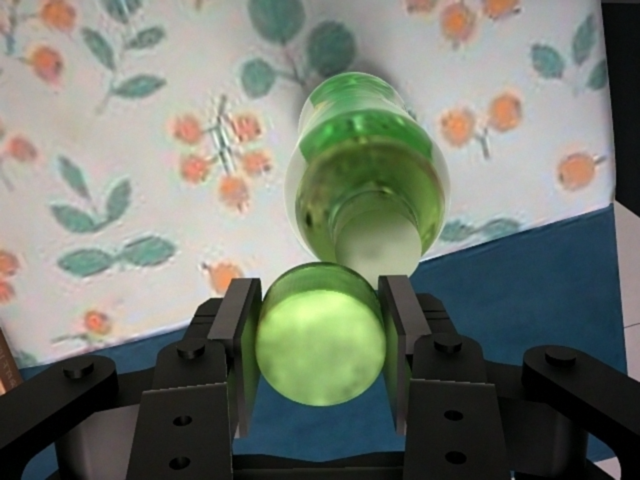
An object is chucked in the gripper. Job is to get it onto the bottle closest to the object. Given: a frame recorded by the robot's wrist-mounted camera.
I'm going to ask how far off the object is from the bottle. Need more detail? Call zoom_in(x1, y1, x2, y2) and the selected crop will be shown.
zoom_in(170, 130, 480, 440)
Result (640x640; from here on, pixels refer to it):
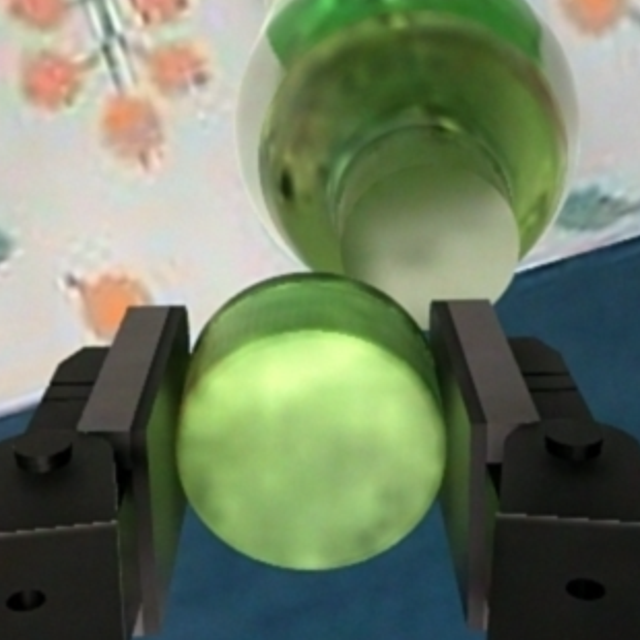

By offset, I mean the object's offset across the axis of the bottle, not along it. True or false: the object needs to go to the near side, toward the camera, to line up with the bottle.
True

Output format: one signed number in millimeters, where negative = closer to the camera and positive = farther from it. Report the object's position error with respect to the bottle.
4.3

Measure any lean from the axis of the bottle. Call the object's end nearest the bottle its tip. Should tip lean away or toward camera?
toward

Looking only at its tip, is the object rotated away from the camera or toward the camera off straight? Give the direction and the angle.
Away from the camera, 3°

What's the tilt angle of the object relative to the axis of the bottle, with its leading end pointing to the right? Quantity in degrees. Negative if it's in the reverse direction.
-1
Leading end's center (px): (311, 389)
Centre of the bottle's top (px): (429, 249)
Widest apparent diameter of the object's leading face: 252 px
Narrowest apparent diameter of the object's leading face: 229 px
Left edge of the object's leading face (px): (186, 398)
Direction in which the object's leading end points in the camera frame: [0.01, -0.31, 0.95]
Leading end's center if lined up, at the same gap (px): (448, 347)
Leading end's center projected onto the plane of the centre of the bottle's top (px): (314, 285)
